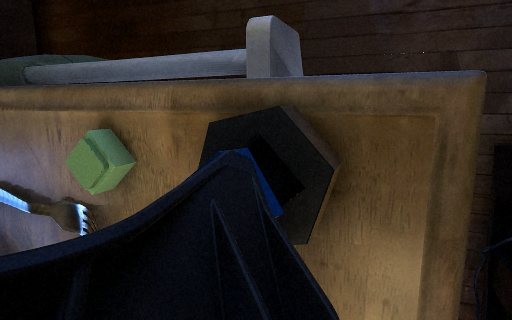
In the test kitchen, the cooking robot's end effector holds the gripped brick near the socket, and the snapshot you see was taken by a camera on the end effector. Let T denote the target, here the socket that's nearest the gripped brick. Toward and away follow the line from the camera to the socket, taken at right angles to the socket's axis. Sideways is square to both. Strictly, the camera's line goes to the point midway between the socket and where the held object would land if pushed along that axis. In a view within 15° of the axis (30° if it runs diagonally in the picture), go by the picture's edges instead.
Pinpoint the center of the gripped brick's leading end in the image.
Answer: (240, 196)
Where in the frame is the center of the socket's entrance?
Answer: (256, 181)
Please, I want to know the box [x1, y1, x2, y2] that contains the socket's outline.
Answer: [212, 131, 305, 229]
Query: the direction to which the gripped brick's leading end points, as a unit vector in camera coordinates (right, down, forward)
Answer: [0.56, -0.10, 0.82]
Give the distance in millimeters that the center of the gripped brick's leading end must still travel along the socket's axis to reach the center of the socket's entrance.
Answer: 21 mm
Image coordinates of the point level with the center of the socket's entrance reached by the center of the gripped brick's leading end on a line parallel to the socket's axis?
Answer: (258, 185)
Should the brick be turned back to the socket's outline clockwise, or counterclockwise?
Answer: counterclockwise
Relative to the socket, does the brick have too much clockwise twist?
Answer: Yes.
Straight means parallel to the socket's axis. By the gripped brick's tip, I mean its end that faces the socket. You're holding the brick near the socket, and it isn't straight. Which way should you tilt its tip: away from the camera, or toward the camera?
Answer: away
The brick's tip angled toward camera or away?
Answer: toward
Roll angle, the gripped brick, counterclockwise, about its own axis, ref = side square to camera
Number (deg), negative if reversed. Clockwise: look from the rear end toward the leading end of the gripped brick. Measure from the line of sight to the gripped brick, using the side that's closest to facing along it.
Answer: 13.2
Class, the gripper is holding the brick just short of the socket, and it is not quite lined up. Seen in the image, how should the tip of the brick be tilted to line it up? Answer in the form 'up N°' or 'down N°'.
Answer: up 8.0°
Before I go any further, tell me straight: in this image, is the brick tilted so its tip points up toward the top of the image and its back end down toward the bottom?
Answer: No
